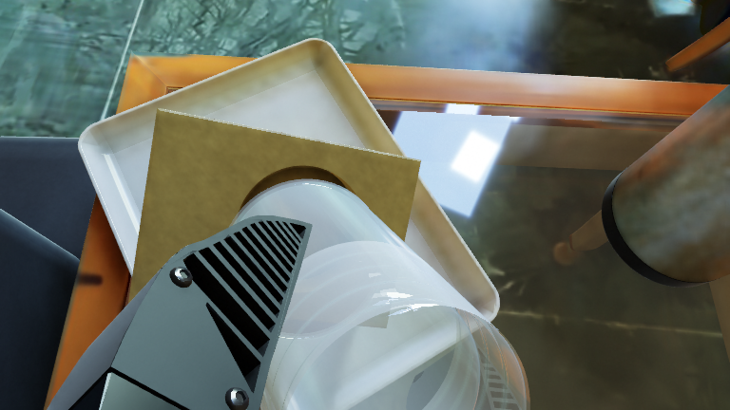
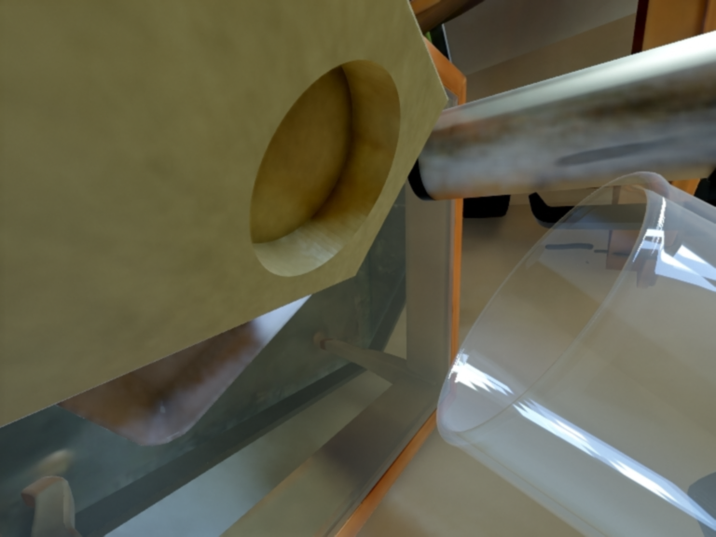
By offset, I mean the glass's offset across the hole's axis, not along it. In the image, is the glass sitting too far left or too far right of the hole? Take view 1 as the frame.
Left
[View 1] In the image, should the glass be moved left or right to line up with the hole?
Right
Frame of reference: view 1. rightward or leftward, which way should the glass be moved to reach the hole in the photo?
rightward
